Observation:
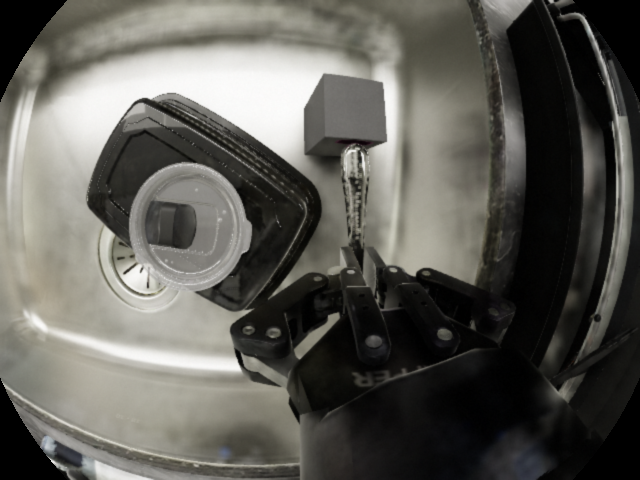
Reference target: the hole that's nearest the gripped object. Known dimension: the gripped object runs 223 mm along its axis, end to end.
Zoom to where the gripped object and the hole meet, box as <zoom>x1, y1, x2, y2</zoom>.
<zoom>270, 100, 410, 240</zoom>
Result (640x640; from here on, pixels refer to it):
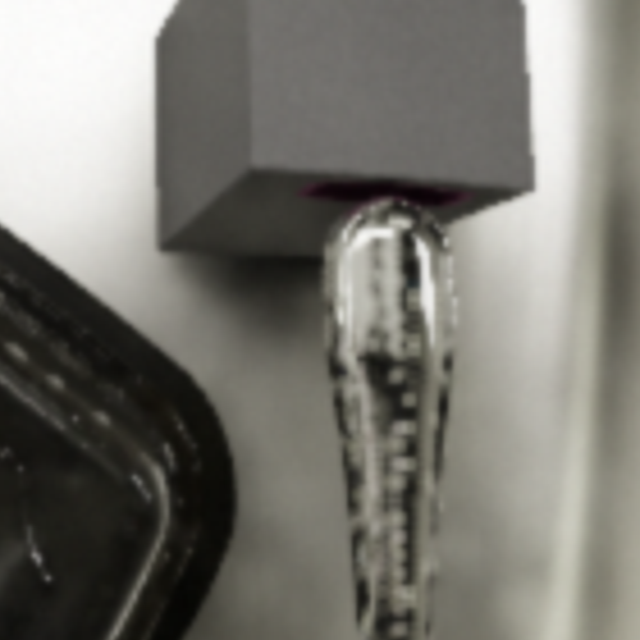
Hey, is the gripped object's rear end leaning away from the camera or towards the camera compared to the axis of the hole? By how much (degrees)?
0°
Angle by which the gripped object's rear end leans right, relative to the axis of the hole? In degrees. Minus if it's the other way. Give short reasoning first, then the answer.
Leading end at [386, 199]
50 mm back along its center line: [395, 523]
If it were straight, that would be at [391, 523]
The difference has a component of 4.0 px right
At about 6.51 px/mm, that's 4.0 / 6.51 = 0.6 mm
Its rear end leans asin(0.6 / 50) = 1° that way, so its leading end points left
Answer: 1
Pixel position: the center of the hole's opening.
[386, 194]
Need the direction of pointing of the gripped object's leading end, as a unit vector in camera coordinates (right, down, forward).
[-0.03, -0.98, -0.20]
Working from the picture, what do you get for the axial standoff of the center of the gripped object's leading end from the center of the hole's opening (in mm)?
1.7 mm
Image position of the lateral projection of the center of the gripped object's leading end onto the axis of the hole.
[387, 204]
